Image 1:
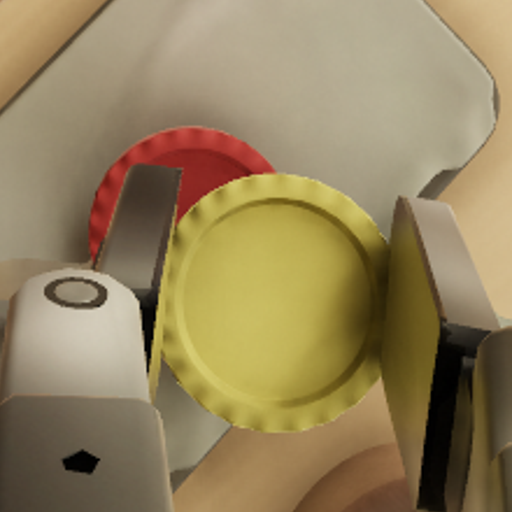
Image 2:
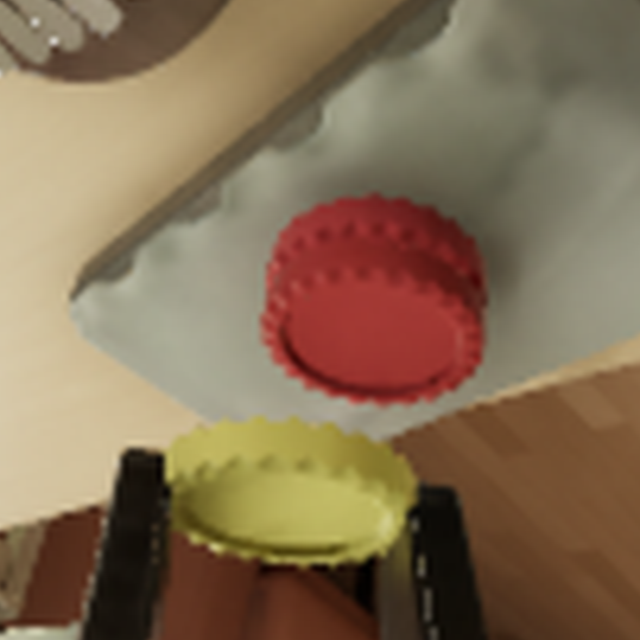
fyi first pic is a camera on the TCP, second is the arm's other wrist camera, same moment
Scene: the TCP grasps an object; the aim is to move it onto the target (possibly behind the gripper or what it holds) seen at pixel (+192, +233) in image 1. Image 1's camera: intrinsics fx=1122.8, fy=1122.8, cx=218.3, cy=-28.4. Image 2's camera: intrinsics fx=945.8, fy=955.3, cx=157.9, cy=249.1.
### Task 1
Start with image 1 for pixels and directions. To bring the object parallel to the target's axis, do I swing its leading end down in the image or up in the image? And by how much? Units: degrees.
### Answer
5.6° up
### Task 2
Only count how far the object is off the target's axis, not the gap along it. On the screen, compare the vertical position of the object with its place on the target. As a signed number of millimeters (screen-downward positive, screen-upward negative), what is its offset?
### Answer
+4 mm
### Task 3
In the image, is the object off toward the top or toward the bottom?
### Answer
Bottom
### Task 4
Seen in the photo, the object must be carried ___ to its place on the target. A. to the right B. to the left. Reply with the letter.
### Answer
B
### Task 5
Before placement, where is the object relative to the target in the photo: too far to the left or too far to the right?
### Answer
It's too far to the right.
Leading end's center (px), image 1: (274, 296)
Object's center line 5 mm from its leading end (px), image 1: (277, 300)
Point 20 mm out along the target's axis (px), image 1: (204, 256)
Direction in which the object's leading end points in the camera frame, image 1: [-0.01, 0.17, 0.99]
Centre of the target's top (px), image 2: (369, 345)
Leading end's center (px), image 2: (284, 473)
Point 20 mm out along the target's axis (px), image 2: (358, 466)
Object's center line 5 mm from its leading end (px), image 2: (283, 511)
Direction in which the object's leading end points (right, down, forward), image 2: [0.12, -0.79, 0.60]
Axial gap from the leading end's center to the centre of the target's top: 25 mm
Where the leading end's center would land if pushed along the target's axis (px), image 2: (307, 319)
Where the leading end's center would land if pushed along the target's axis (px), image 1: (250, 261)
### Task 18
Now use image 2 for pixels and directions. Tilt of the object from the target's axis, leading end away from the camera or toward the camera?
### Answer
Toward
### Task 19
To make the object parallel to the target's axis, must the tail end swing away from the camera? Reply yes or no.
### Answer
No
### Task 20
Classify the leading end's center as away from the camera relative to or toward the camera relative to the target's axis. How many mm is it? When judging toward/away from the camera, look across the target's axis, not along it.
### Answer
4 mm toward
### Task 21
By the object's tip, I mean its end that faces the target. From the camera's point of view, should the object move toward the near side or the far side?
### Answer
Toward the far side.
